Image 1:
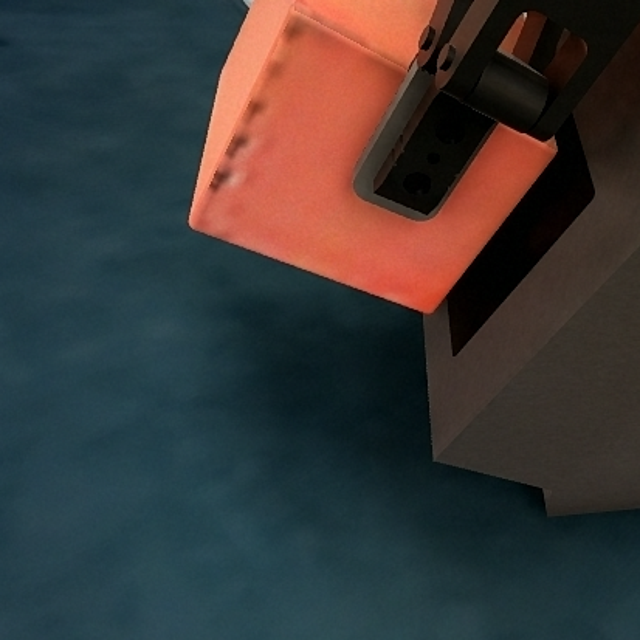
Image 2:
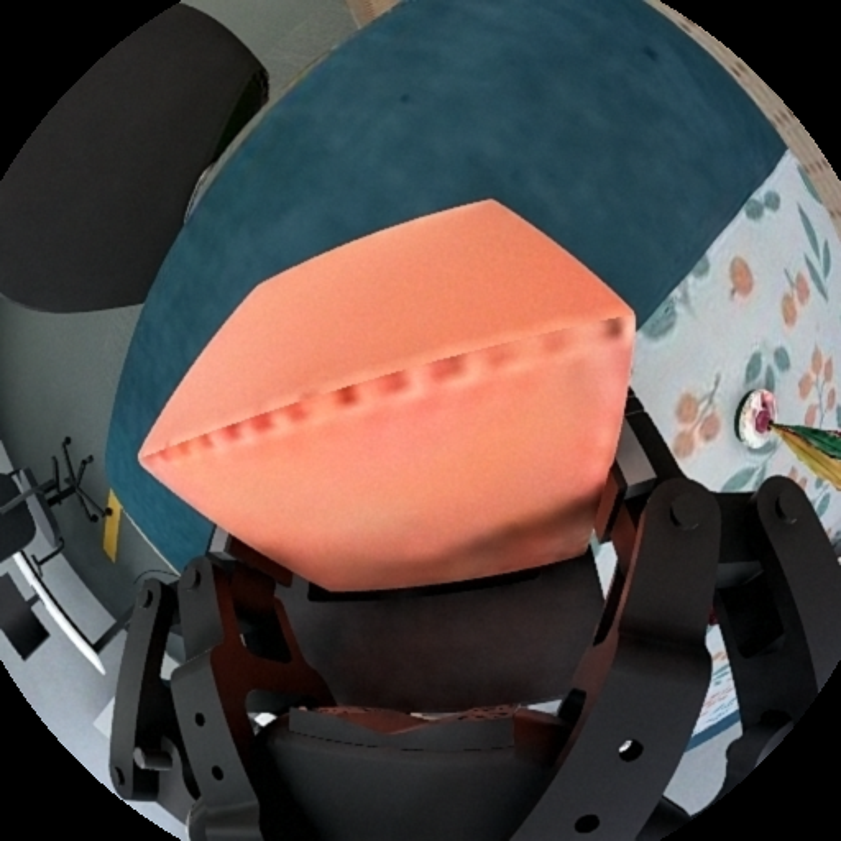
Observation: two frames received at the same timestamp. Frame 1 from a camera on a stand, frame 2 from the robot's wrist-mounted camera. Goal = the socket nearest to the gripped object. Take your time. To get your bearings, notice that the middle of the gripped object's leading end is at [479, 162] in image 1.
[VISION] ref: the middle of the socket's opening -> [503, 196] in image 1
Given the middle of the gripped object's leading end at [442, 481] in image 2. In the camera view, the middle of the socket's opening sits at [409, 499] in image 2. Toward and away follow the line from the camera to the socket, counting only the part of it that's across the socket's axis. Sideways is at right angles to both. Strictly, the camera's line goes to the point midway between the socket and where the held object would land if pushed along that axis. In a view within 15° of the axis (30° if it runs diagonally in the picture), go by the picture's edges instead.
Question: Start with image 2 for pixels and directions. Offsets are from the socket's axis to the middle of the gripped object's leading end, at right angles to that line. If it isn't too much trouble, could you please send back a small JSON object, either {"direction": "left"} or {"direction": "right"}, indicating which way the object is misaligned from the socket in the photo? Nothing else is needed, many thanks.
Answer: {"direction": "right"}

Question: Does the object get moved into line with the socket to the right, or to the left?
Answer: left

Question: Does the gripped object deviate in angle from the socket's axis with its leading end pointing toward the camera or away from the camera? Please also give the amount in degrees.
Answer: 0°

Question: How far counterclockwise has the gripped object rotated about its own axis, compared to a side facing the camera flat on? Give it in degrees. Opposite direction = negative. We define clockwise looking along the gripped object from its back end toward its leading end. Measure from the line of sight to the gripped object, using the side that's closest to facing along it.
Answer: -18

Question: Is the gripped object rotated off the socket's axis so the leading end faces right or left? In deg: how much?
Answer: Left, 1°

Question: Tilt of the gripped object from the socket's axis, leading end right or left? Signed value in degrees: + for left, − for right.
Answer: 1

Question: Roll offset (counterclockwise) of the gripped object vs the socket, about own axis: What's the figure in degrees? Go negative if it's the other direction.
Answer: 0
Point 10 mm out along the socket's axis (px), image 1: [474, 182]
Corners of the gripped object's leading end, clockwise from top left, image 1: [526, 12], [561, 151], [431, 318], [421, 169]
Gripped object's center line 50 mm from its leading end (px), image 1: [318, 82]
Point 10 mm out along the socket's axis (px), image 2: [398, 484]
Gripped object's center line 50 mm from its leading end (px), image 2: [379, 355]
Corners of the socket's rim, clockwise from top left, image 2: [329, 445], [500, 402], [541, 577], [307, 601]
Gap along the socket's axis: 6 mm
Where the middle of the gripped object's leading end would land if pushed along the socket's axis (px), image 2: [447, 490]
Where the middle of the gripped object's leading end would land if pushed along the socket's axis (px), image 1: [497, 170]

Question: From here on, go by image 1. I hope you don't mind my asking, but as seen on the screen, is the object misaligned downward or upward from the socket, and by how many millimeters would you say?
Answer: Upward, 6 mm

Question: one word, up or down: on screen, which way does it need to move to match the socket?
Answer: down
